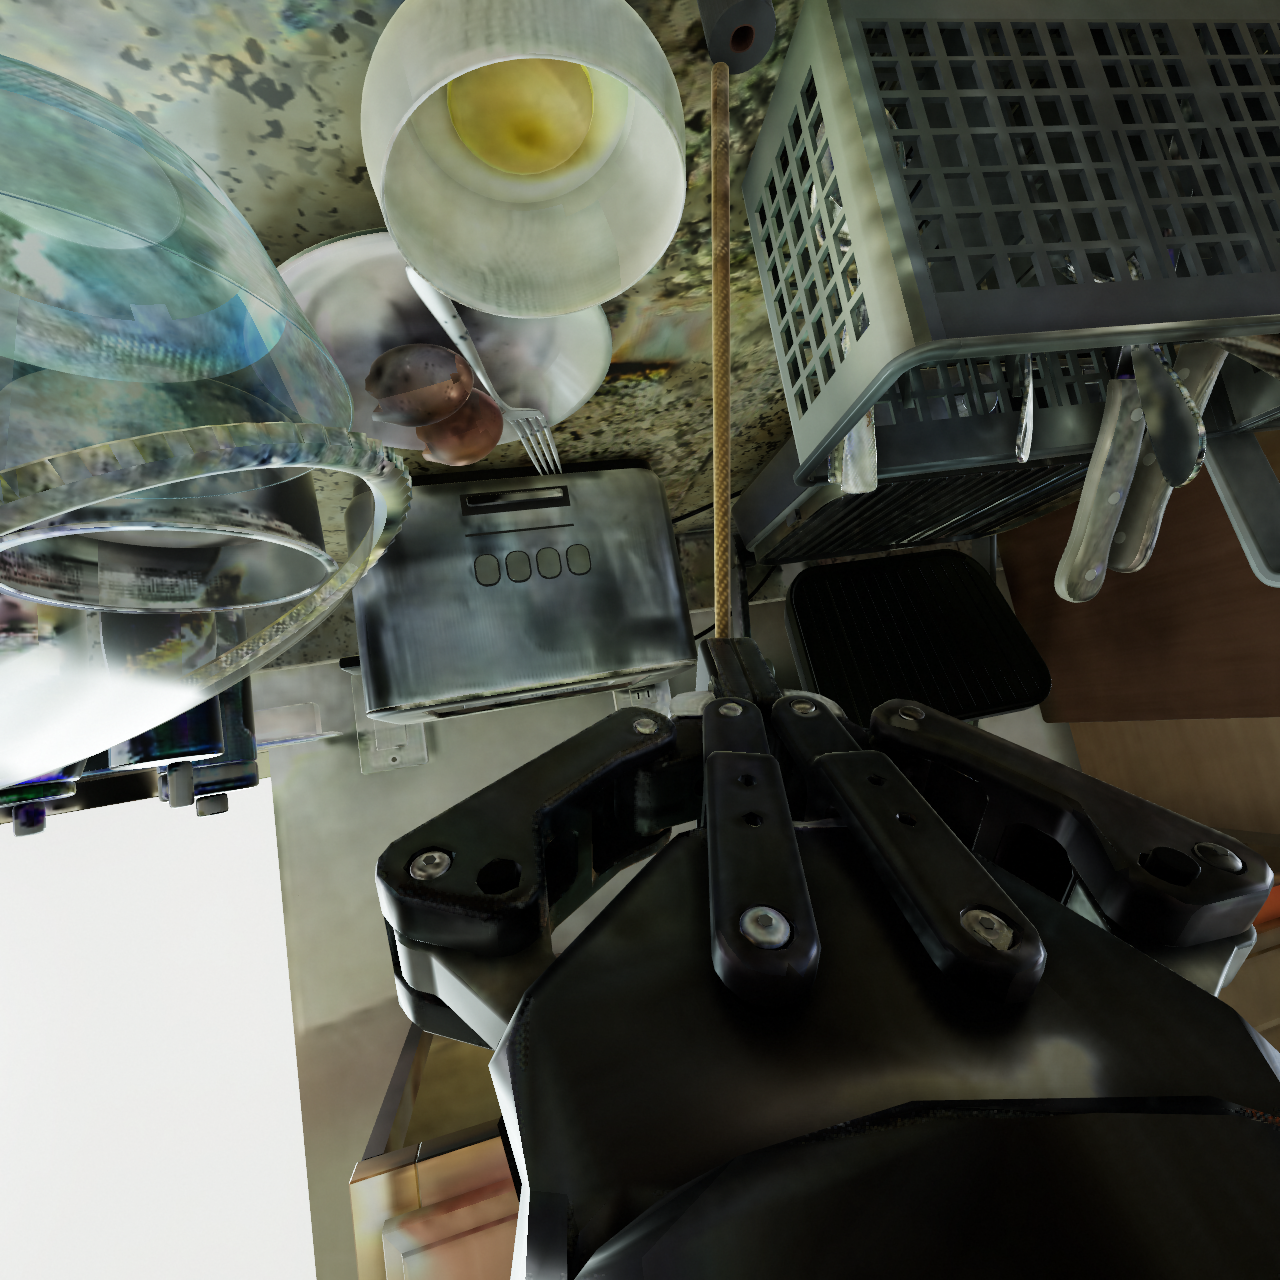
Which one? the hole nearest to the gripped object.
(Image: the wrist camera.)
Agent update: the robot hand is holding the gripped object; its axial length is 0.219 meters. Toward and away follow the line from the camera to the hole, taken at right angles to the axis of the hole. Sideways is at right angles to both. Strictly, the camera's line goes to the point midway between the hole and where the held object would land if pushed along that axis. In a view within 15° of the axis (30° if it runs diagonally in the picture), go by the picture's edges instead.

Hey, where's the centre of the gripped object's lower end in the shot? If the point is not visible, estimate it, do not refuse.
(720, 68)
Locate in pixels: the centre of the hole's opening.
(742, 38)
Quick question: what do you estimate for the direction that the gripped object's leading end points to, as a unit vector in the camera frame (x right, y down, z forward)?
[0.00, -1.00, 0.07]
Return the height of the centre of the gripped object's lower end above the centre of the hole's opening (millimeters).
10 mm
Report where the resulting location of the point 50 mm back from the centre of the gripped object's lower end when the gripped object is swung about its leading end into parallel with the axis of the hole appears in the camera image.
(753, 212)
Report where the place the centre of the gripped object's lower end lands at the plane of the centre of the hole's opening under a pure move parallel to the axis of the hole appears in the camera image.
(713, 41)
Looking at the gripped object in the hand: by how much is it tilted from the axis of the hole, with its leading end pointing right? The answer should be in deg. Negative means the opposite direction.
+11.2
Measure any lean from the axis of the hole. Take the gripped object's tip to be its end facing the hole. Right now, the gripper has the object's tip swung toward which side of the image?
Right
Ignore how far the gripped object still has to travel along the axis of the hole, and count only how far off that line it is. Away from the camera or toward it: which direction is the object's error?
Toward the camera.
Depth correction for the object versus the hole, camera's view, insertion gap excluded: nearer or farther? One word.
farther
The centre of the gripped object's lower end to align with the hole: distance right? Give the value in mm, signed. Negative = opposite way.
+8
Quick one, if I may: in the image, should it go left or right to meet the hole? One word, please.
right
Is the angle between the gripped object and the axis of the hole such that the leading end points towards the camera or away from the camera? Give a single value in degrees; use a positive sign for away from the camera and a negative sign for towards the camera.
-0.1
